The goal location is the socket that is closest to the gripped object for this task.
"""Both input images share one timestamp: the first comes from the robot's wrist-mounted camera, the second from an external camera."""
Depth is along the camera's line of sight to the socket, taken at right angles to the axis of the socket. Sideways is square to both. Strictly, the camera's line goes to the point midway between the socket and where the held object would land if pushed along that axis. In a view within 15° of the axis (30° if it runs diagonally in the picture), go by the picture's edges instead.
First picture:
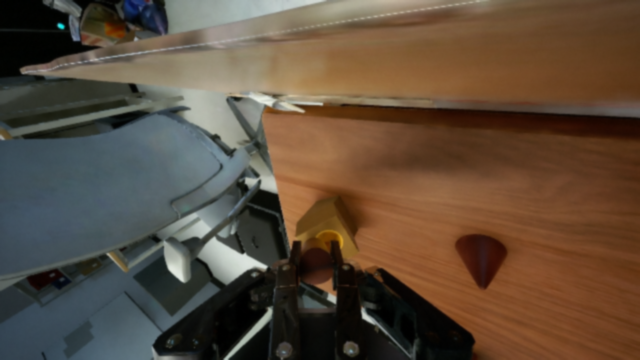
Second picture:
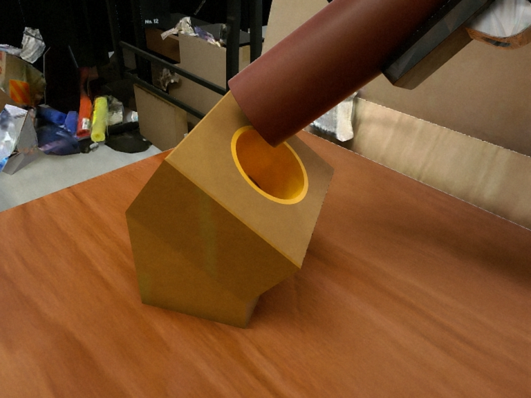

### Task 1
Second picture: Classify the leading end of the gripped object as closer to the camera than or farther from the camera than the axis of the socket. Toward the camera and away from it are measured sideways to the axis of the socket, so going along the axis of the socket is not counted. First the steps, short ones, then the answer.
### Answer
The second picture: leading end at (252, 114), socket at (271, 163)
The first picture: leading end at (314, 250), socket at (328, 242)
Let g be the gap along the axis, d the offset away from the second picture's camera, and s the offset to the right in the second picture
s ≈ -15.9 mm
In the second picture it looks 6.6 mm out along the axis: 0.81 g + 0.58 d + 0.04 s = 6.6
In the first picture it looks 5.4 mm out along the axis: 0.59 g - 0.78 d - 0.22 s = 5.4
Solving: g = 6.9 mm, d = 2.8 mm
Answer: farther
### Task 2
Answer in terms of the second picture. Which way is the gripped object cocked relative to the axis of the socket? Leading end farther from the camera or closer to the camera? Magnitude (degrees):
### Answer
25° closer
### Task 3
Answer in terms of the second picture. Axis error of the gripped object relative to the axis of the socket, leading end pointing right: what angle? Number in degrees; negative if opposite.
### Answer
-11
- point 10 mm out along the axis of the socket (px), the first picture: (329, 248)
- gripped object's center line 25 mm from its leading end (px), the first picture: (314, 255)
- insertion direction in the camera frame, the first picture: [-0.05, -0.32, 0.95]
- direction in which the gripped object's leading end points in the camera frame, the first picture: [-0.05, 0.15, 0.99]
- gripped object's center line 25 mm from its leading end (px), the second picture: (315, 69)
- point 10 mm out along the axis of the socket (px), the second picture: (289, 146)
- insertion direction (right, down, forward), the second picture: [-0.58, 0.51, 0.64]
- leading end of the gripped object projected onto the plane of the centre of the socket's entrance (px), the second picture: (241, 127)
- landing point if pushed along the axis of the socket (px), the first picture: (314, 246)
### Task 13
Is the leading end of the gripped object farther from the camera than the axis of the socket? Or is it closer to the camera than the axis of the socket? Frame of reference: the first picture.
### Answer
farther
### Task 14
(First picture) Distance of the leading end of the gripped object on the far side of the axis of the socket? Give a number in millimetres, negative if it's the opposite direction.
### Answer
2.5
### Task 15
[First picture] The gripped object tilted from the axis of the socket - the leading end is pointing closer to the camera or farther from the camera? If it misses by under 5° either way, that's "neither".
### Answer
farther
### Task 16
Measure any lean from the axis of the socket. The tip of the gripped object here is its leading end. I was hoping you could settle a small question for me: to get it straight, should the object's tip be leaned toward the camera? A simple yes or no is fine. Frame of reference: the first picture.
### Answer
Yes
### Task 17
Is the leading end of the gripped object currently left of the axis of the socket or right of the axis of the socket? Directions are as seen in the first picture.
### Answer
left
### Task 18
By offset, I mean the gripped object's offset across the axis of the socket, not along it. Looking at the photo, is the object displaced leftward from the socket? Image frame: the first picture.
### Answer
Yes
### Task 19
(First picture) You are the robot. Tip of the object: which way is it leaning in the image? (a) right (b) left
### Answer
b
